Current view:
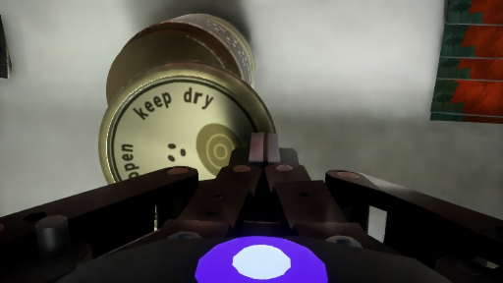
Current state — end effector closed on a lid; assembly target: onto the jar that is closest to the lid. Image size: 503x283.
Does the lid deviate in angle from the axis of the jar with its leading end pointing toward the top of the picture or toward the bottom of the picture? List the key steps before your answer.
Leading end at (189, 148)
10 mm back along its center line: (185, 155)
If it were straight, that would be at (183, 157)
The difference has a component of 1.6 px toward the top of the picture
At about 2.36 px/mm, that's 1.6 / 2.36 = 0.7 mm
Its back end leans asin(0.7 / 10) = 4° that way, so its leading end points toward the bottom of the picture
Answer: down

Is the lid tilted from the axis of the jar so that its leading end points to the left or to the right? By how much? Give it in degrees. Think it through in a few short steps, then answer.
Leading end at (189, 148)
10 mm back along its center line: (185, 155)
If it were straight, that would be at (183, 157)
The difference has a component of 1.3 px to the right
At about 2.49 px/mm, that's 1.3 / 2.49 = 0.5 mm
Its back end leans asin(0.5 / 10) = 3° that way, so its leading end points to the left
Answer: 3 deg left

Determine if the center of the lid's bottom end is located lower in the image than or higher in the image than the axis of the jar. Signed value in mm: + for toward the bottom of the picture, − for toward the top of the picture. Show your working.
Leading end at (189, 148), jar at (168, 99)
Gap along the axis ≈ 46.5 mm
Pushed straight on, it lands at (211, 116)
Its miss has a component of 16.4 px toward the bottom of the picture
Scale that way ≈ 1.89 px/mm
Offset = 16.4 / 1.89 = 8.7 mm
Answer: 8.7

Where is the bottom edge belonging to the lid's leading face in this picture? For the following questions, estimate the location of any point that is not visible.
(192, 228)

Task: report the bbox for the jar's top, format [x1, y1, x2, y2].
[106, 32, 232, 159]

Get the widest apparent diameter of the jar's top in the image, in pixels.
132

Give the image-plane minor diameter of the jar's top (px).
121

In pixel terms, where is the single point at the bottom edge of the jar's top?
(172, 159)

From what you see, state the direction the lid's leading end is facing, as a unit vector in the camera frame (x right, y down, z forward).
[0.05, -0.28, 0.96]

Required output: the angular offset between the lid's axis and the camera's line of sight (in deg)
20
